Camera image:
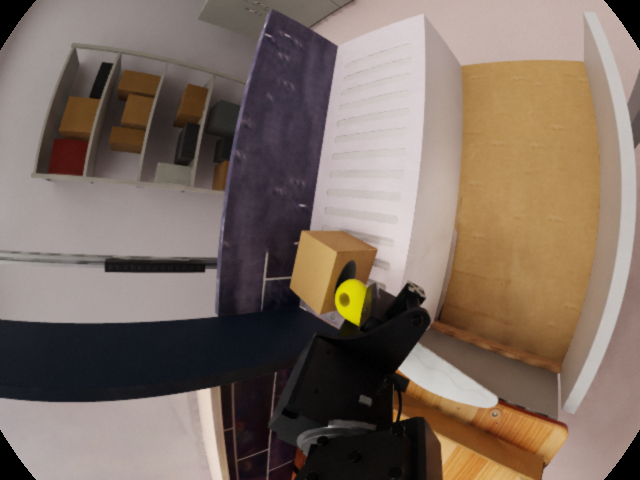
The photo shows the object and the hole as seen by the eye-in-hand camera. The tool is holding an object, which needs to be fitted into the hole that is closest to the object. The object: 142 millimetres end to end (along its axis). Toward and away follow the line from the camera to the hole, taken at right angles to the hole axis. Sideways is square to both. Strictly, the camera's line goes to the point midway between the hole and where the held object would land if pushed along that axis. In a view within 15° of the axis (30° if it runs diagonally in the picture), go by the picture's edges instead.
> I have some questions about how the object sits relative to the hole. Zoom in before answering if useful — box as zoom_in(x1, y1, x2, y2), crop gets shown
zoom_in(250, 220, 480, 450)
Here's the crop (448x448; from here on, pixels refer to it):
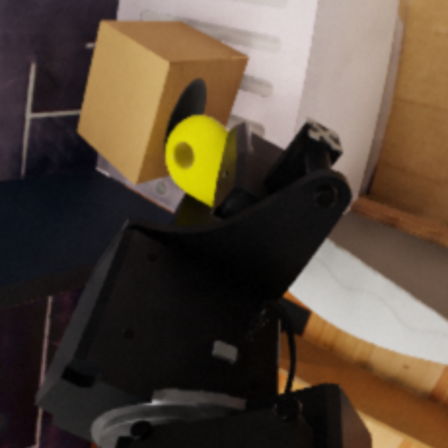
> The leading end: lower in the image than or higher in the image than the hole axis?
Lower
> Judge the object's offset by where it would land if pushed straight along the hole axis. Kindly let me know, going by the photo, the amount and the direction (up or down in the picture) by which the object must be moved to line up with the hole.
Up, 7 mm
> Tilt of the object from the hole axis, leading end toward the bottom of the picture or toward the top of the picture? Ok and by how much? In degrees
Up, 4 deg
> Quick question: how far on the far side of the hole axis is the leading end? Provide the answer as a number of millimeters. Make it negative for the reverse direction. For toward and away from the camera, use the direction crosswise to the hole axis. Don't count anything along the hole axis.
-7
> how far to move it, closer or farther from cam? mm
farther, 7 mm
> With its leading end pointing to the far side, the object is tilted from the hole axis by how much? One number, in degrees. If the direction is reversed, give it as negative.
-11
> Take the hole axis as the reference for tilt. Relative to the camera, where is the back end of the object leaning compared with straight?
Away from the camera
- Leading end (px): [173, 133]
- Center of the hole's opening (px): [185, 121]
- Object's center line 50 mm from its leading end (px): [270, 215]
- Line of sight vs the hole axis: 55 deg
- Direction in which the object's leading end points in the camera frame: [-0.66, -0.50, 0.56]
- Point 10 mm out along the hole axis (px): [202, 132]
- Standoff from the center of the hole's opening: 4 mm
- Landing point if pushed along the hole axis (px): [167, 129]
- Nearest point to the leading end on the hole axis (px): [191, 125]
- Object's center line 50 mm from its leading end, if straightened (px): [270, 204]
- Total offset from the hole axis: 10 mm
